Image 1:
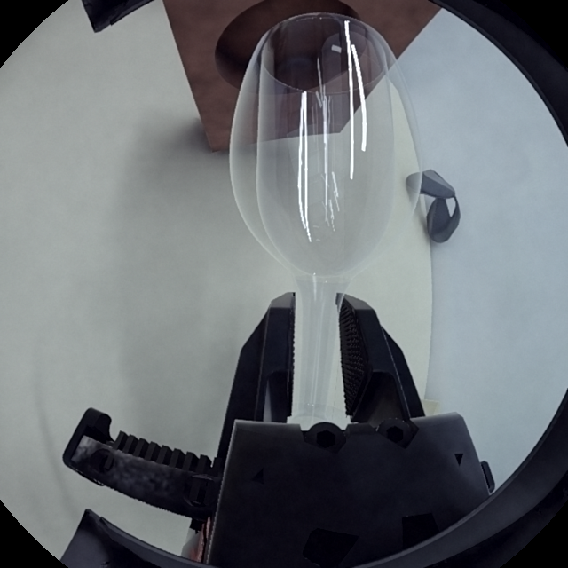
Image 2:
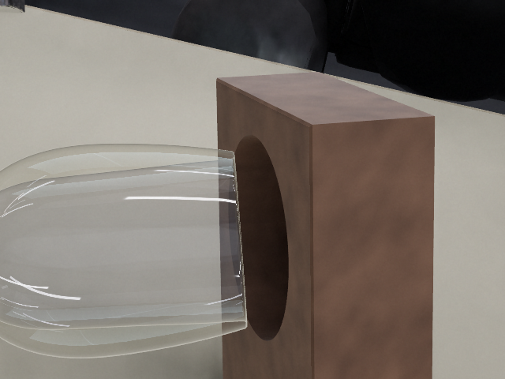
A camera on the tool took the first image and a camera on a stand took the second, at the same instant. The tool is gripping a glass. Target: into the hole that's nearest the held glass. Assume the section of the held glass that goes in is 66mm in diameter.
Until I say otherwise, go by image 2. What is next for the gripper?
Swing the glass's rear end 15° to the near side, pivoting on its leading end. Move the glass 11.4 mm to the far side. Then guide it straight in.
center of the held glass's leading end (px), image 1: (323, 59)
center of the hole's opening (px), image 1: (293, 52)
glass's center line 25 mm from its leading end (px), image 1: (325, 101)
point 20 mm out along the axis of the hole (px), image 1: (305, 81)
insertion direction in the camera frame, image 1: [-0.23, -0.97, -0.12]
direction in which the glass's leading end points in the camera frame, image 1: [0.04, -0.99, -0.15]
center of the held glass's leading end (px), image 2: (241, 239)
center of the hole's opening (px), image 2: (256, 237)
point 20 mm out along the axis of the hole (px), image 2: (198, 243)
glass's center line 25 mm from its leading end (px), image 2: (164, 245)
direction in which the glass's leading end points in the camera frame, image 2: [1.00, -0.08, 0.02]
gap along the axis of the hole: 8.5 mm
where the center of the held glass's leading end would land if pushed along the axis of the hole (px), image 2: (266, 237)
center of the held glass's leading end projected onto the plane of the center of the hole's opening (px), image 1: (318, 48)
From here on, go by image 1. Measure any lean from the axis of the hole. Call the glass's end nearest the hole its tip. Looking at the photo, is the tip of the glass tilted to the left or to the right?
To the right.
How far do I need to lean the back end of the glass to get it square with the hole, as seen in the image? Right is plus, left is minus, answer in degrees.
15°
